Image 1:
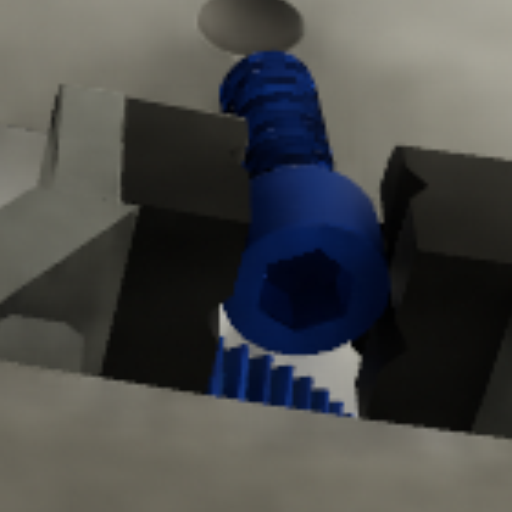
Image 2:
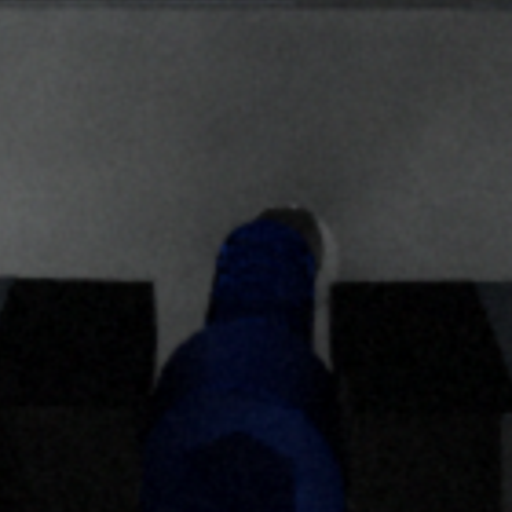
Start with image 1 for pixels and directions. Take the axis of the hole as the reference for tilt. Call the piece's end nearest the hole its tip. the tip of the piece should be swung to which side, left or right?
right

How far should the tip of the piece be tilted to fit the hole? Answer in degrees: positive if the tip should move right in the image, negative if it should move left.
+9°

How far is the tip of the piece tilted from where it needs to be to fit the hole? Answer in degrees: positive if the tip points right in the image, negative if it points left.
-9°

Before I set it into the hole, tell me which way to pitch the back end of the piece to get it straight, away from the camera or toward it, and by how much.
Away from the camera by 21°

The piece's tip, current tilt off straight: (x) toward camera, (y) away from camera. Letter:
y

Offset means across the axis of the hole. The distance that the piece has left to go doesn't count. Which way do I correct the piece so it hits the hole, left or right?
left
